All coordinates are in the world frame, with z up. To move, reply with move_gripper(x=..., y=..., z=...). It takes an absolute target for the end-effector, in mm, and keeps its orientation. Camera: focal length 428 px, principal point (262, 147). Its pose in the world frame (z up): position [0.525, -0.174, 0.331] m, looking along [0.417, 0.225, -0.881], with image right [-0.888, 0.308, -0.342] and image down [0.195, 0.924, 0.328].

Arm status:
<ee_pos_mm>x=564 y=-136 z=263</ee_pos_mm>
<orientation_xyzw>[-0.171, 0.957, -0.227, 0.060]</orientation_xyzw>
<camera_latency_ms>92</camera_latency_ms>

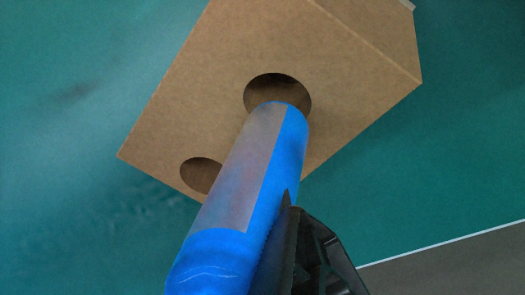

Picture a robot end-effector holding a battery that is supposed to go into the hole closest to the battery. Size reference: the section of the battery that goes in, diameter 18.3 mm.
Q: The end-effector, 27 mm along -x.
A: move_gripper(x=537, y=-136, z=263)
